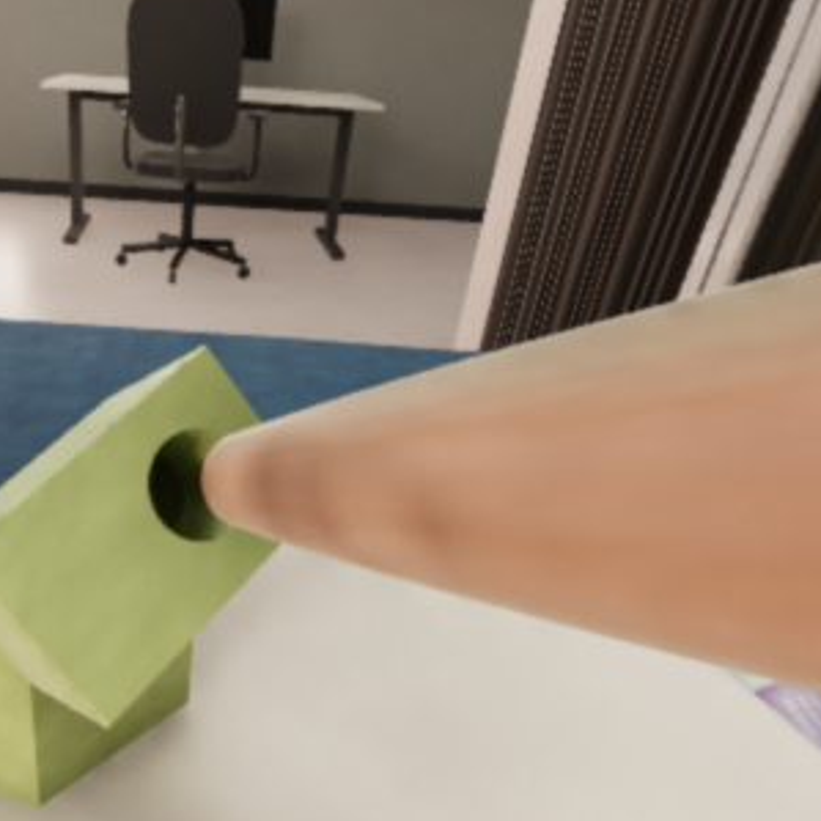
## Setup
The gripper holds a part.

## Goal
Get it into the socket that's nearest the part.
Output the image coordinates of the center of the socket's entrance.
(200, 485)
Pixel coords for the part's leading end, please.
(239, 479)
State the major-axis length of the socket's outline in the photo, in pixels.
113 px
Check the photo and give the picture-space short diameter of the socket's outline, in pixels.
100 px
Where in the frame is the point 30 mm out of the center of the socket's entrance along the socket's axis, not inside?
(377, 451)
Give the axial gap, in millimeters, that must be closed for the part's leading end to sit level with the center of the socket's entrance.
9 mm
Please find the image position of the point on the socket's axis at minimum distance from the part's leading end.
(239, 477)
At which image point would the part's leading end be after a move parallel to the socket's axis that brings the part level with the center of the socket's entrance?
(200, 487)
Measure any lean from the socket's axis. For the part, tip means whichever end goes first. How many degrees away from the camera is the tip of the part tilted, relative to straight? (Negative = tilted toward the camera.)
7°
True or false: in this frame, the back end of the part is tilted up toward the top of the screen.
False
